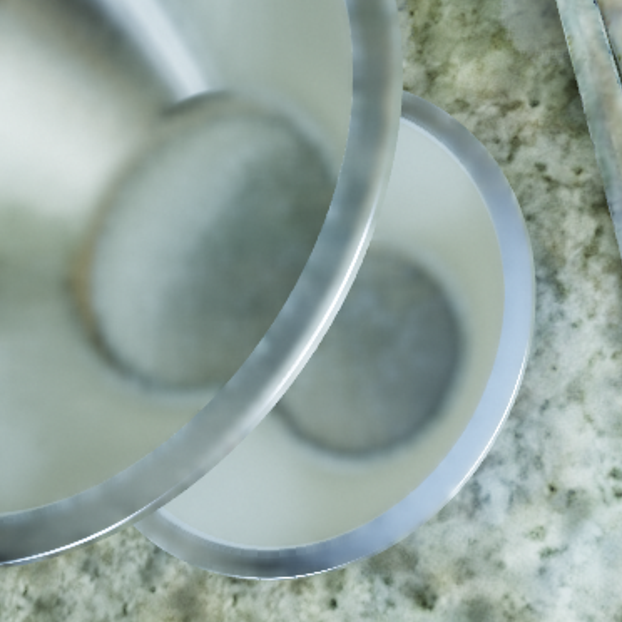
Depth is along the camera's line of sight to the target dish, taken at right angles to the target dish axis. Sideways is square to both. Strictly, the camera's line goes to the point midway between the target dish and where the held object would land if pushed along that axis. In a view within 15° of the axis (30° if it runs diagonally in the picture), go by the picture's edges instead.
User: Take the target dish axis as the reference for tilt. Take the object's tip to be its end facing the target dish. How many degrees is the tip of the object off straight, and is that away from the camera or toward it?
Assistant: 1.5°, toward the camera
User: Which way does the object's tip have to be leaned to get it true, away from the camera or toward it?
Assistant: Away
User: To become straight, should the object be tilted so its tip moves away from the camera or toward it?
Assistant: It should be tilted so its tip moves away from the camera.
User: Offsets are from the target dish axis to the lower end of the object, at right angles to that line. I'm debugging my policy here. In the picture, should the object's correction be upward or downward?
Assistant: Downward
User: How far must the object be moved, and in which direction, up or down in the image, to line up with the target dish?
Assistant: 6.4 mm down
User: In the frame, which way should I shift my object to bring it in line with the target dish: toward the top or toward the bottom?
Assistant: bottom
